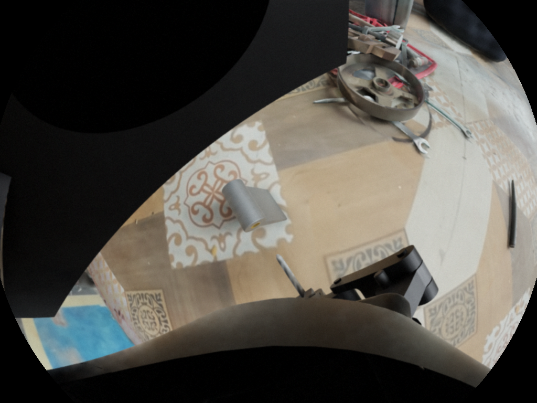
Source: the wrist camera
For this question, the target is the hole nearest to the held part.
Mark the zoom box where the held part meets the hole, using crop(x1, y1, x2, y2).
crop(220, 190, 320, 290)
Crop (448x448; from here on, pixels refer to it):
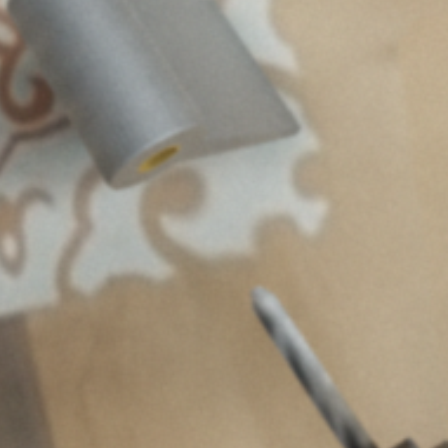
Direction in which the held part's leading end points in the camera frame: [-0.52, -0.76, 0.39]
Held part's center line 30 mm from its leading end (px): (339, 416)
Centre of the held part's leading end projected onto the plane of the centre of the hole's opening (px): (168, 152)
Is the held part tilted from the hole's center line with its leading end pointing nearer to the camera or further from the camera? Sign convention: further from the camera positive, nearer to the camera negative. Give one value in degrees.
5
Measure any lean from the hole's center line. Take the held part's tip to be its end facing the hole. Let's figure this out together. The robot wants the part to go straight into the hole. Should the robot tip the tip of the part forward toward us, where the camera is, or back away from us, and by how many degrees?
Forward toward us, 5 degrees.
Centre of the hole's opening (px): (159, 158)
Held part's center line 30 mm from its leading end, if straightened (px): (337, 415)
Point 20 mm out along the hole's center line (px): (211, 241)
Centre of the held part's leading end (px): (254, 288)
